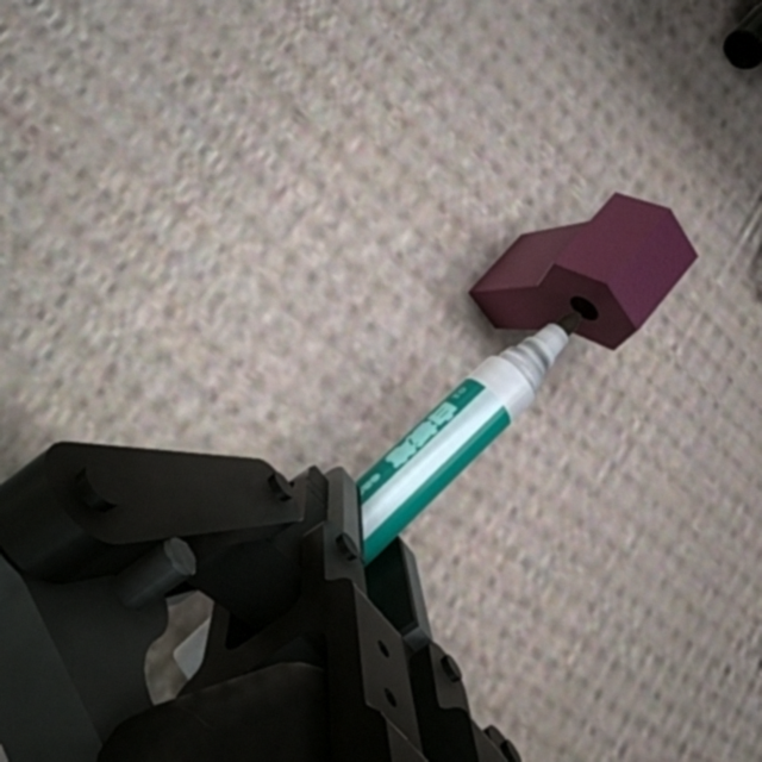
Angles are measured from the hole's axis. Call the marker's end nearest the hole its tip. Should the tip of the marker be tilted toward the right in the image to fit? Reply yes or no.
no
